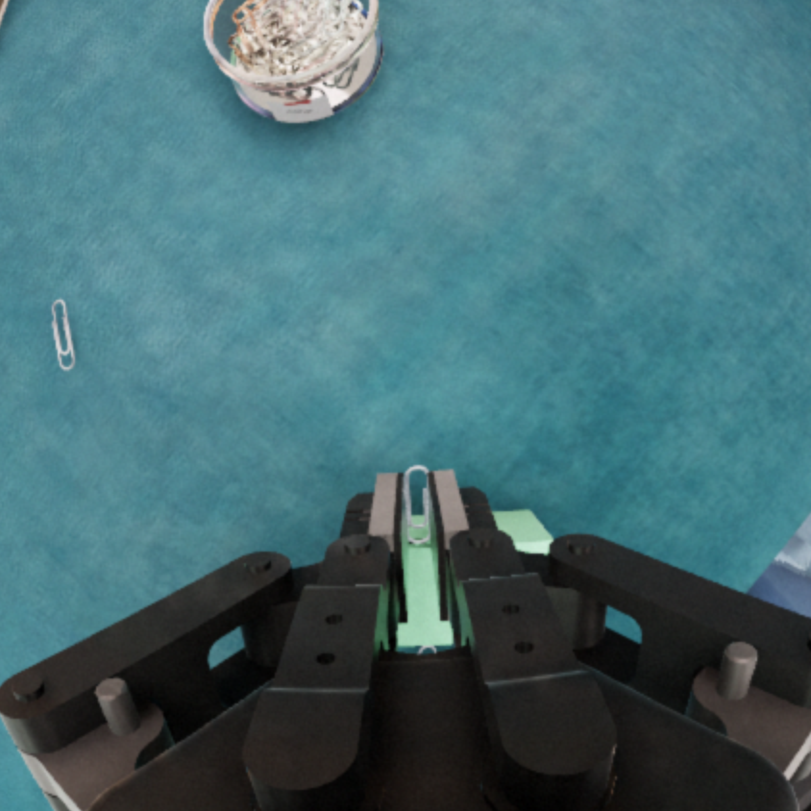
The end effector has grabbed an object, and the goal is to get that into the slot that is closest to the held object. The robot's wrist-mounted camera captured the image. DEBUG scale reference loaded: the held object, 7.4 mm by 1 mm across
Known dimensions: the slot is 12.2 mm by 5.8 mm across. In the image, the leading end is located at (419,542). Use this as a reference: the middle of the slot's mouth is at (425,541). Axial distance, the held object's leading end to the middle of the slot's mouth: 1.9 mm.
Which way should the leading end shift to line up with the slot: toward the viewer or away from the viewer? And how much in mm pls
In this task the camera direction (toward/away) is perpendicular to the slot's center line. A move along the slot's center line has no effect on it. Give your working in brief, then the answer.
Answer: Leading end at (419,542), slot at (425,541)
Gap along the axis ≈ 1.9 mm
Pushed straight in, it lands at (419,549)
Its miss has a component of 8.0 px toward the viewer
Scale that way ≈ 0.94 px/mm
Offset = 8.0 / 0.94 = 8.5 mm
So: 8.5 mm away

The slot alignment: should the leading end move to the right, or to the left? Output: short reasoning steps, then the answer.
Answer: Leading end at (419,542), slot at (425,541)
Gap along the axis ≈ 1.9 mm
Pushed straight in, it lands at (419,549)
Its miss has a component of 5.8 px to the left
Scale that way ≈ 3.52 px/mm
Offset = 5.8 / 3.52 = 1.6 mm
So: right

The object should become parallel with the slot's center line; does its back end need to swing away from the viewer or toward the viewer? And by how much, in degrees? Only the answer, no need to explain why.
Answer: 32 deg away

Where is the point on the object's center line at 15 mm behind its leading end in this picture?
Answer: (417,504)

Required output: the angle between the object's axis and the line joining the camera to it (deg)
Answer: 43

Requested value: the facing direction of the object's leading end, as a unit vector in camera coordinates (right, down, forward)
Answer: [0.04, 0.84, 0.54]

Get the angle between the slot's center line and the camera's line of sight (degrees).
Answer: 75

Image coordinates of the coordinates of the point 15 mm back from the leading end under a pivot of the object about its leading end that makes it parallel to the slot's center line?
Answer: (417,490)
